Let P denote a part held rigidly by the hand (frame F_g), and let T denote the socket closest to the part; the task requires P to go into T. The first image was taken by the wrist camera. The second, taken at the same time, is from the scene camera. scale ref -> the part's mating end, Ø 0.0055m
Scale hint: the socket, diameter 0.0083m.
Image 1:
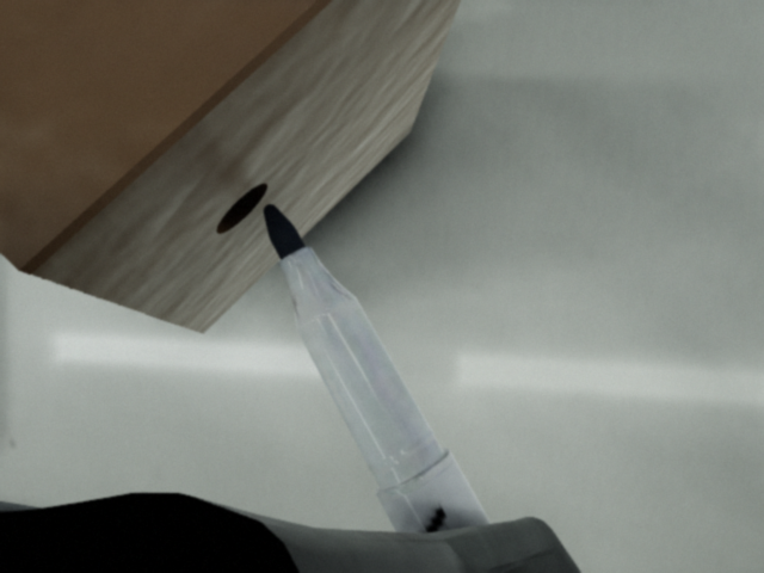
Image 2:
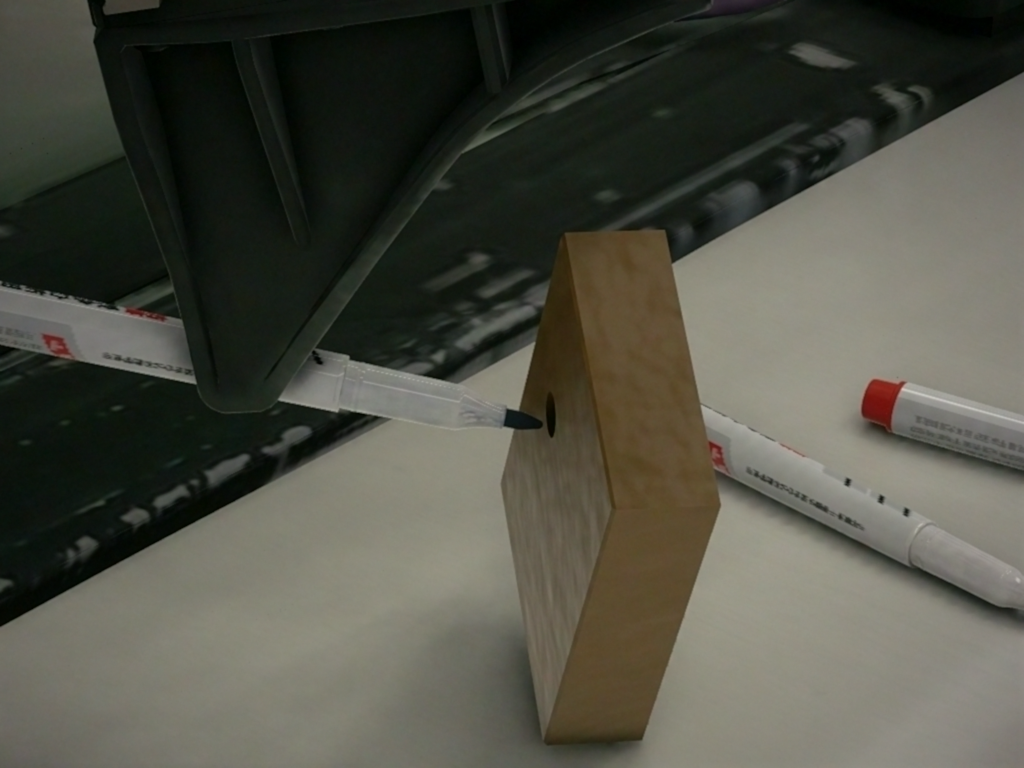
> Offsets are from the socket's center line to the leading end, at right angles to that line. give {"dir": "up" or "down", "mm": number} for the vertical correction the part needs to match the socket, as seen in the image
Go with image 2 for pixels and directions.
{"dir": "up", "mm": 1.8}

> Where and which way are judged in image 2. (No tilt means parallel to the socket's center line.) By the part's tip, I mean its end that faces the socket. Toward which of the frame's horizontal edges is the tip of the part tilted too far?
Toward the bottom edge

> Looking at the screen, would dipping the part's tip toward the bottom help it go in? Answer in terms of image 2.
No

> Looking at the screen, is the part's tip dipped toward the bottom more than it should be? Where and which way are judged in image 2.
Yes

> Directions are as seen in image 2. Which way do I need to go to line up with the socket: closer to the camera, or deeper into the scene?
Deeper into the scene.

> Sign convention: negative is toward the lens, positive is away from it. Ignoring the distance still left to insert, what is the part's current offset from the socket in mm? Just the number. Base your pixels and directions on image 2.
-1.5

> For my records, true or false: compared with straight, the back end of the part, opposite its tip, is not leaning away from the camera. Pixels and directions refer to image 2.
False

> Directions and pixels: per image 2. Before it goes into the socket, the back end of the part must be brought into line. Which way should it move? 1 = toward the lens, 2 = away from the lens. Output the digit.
1

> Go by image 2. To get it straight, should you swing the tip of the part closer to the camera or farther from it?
farther
